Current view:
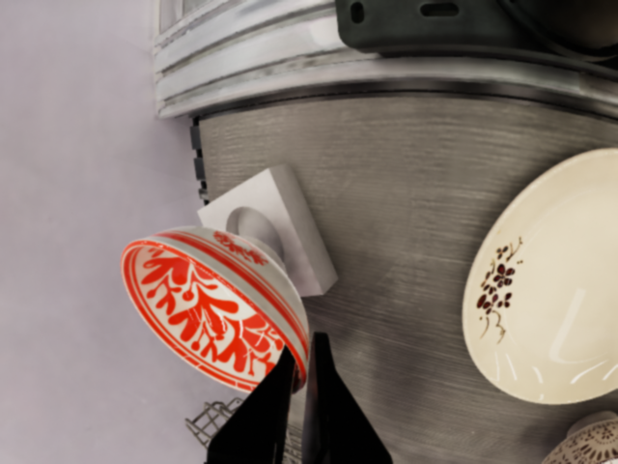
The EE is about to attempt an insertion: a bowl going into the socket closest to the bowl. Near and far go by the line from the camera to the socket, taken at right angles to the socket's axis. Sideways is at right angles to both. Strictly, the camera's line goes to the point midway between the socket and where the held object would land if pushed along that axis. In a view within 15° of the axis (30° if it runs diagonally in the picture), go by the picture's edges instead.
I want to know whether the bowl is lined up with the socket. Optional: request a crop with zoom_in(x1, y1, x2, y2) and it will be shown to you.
zoom_in(160, 160, 370, 370)
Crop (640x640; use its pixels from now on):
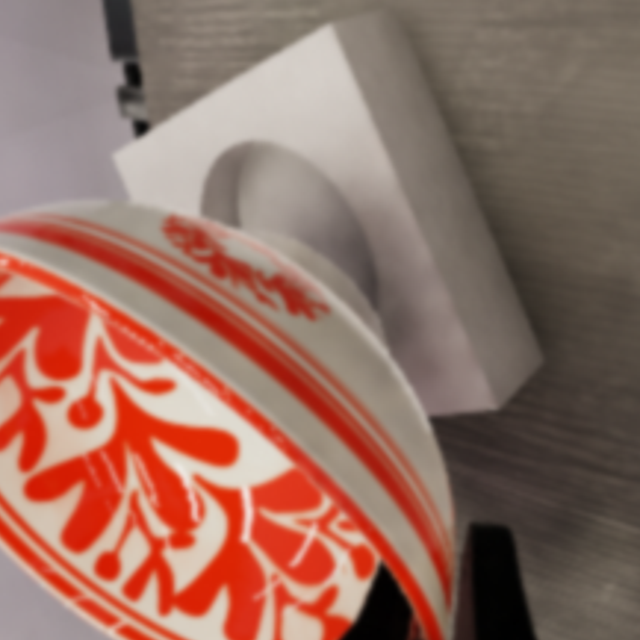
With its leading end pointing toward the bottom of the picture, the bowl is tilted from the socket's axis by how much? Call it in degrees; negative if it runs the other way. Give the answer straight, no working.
-14
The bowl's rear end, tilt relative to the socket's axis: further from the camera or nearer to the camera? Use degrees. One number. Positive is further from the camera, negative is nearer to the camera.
-4
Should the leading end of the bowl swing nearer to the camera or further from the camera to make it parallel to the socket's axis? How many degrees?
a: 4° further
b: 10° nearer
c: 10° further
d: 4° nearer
d
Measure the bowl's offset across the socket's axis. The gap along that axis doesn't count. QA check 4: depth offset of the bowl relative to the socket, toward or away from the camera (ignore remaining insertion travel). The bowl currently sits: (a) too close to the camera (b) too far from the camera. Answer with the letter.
a
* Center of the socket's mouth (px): (282, 255)
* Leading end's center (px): (285, 324)
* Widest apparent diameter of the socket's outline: 240 px
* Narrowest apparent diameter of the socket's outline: 152 px
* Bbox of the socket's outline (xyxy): [200, 140, 378, 362]
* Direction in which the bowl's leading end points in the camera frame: [0.34, -0.51, 0.79]
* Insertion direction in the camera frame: [0.53, -0.35, 0.77]
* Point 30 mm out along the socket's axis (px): (181, 313)
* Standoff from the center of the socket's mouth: 11 mm
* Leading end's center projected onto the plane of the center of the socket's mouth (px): (319, 301)
